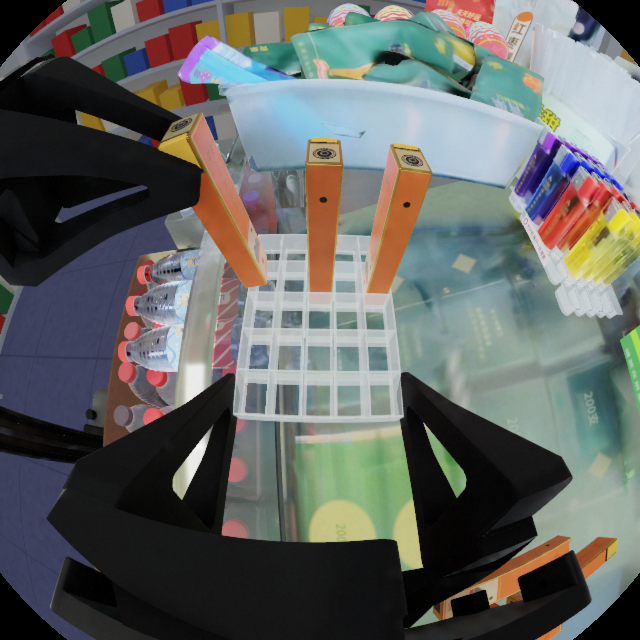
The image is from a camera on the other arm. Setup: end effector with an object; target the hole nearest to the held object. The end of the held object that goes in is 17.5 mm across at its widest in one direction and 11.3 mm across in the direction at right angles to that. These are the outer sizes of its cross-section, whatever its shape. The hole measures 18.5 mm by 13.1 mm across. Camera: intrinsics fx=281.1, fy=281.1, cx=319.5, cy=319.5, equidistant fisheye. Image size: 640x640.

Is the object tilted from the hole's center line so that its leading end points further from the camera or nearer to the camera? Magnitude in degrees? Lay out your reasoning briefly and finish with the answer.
If it were straight, the object would be seen about 39° from end-on
It's seen about 38° from end-on
Its rear end leans 39 - 38 = 1° nearer to the camera, so its leading end points further from the camera
=> further, 1 degree
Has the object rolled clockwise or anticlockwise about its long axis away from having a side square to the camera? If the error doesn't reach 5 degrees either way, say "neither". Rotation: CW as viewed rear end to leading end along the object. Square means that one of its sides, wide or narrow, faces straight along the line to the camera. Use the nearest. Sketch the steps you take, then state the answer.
Across its leading end, its midline runs from (245, 273) to (267, 269)
Square to the camera, that would run from (246, 277) to (266, 266)
So it's rolled about 25° clockwise
=> clockwise
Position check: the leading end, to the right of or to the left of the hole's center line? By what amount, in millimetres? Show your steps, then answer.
Leading end at (256, 271), hole at (264, 275)
Gap along the axis ≈ 3.0 mm
Pushed straight in, it lands at (257, 275)
Its miss has a component of 6.4 px to the left
Scale that way ≈ 1.99 px/mm
Offset = 6.4 / 1.99 = 3.2 mm
=> left, 3.2 mm
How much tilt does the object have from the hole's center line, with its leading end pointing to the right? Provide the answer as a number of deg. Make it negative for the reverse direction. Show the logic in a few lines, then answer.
Leading end at (256, 271)
50 mm back along its center line: (216, 198)
If it were straight, that would be at (234, 190)
The difference has a component of 20.1 px to the left
At about 2.78 px/mm, that's 20.1 / 2.78 = 7.2 mm
Its rear end leans asin(7.2 / 50) = 8° that way, so its leading end points to the right
=> +8
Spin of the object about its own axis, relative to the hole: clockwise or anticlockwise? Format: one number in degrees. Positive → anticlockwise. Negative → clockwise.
+7
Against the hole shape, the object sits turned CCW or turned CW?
CCW
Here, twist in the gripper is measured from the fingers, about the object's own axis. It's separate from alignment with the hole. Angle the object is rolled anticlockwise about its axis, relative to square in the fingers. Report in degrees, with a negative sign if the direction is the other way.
+1
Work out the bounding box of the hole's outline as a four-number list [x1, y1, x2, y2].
[249, 261, 279, 291]
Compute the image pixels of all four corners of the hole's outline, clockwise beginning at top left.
(254, 261), (279, 261), (275, 291), (249, 291)
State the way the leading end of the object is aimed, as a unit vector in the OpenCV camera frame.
[0.11, 0.39, 0.91]
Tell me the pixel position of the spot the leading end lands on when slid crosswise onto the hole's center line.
(263, 272)
